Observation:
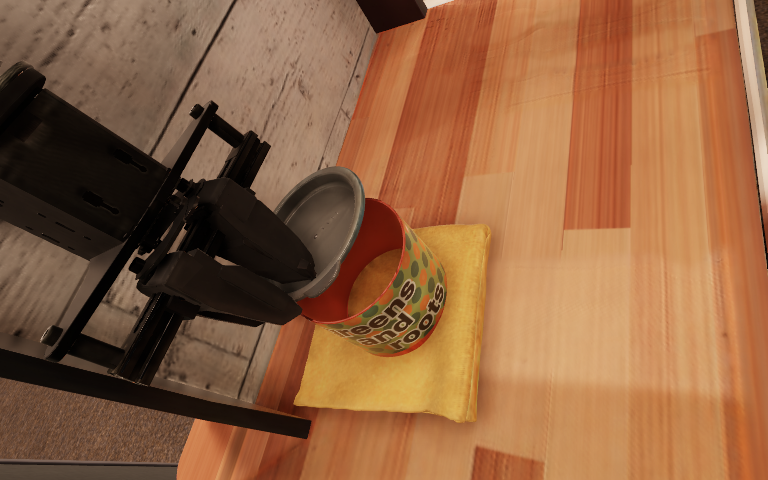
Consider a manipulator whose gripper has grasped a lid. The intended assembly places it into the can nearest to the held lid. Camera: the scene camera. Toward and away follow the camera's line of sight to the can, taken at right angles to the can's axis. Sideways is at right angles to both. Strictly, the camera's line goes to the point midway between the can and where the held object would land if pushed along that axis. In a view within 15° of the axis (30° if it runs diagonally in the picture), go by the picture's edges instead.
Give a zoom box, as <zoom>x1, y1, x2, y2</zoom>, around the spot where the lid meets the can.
<zoom>240, 120, 470, 350</zoom>
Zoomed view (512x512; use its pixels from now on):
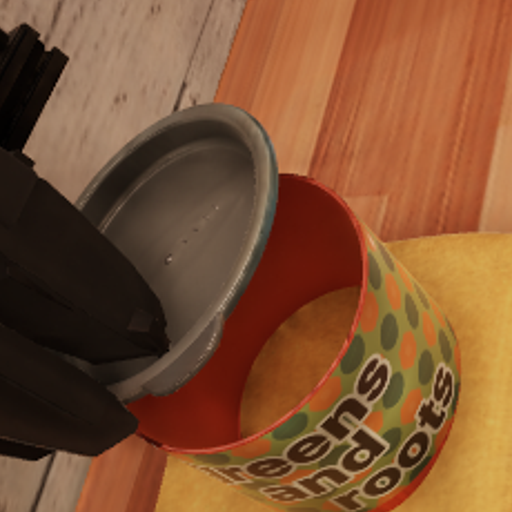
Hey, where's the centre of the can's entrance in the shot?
(227, 304)
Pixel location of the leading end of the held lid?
(165, 262)
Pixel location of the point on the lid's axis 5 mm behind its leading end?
(147, 250)
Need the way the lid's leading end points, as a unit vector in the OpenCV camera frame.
[0.61, 0.45, 0.65]
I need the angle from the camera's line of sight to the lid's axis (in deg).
57
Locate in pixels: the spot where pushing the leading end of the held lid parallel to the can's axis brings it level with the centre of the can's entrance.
(206, 295)
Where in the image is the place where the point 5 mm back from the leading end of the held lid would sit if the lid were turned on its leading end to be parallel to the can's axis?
(150, 250)
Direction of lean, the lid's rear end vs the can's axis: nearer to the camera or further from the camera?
further
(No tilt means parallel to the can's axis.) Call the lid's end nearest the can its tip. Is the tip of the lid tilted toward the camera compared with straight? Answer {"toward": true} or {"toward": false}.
{"toward": true}
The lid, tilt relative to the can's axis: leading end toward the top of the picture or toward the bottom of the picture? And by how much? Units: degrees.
5° up
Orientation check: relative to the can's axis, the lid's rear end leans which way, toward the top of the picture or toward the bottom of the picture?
down
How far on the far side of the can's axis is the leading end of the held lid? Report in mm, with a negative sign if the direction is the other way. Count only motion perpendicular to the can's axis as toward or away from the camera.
6.5
